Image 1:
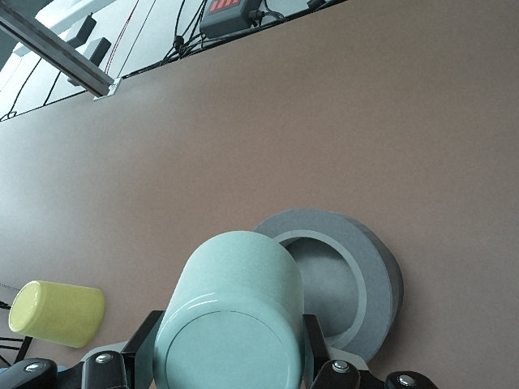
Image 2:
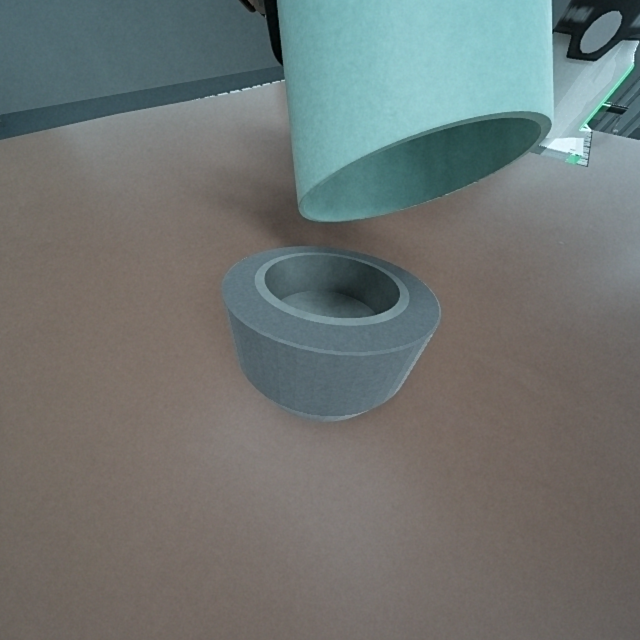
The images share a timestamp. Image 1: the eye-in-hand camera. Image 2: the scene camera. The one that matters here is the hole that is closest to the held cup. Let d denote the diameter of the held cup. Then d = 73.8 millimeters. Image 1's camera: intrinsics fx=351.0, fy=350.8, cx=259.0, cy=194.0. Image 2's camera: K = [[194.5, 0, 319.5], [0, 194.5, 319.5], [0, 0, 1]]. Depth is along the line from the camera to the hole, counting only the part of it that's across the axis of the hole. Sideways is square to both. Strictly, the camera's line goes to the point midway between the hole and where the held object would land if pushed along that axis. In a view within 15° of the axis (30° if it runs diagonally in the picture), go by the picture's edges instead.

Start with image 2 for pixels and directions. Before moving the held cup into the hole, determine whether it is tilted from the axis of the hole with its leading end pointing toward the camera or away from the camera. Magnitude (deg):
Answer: 19 degrees toward
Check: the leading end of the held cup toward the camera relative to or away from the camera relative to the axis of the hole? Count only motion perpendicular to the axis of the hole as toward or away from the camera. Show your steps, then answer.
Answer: Image 2: leading end at (397, 191), hole at (332, 278)
Image 1: leading end at (241, 291), hole at (302, 291)
Let g be the gap along the axis, d the offset away from image 2's camera, and s the offset to the right in image 2
s ≈ 20.0 mm
In image 2 it looks 34.1 mm out along the axis: 0.91 g + 0.42 d - 0.04 s = 34.1
In image 1 it looks -15.2 mm across the axis (down is positive): 0.99 d - 0.16 s = -15.2
Solving: g = 43.9 mm, d = -12.1 mm
Final answer: toward
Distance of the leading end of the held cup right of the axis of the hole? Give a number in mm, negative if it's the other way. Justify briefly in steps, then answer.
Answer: Leading end at (397, 191), hole at (332, 278)
Gap along the axis ≈ 44.0 mm
Pushed straight in, it lands at (367, 295)
Its miss has a component of 37.6 px right
Scale that way ≈ 1.88 px/mm
Offset = 37.6 / 1.88 = 20.0 mm
Final answer: 20.0
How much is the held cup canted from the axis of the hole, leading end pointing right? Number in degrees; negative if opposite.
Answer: 20
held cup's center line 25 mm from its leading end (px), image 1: (238, 308)
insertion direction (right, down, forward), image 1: [0.45, 0.09, 0.89]
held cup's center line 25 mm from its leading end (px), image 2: (391, 108)
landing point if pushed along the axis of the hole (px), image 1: (272, 281)
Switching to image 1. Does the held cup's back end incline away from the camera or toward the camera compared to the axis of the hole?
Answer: toward
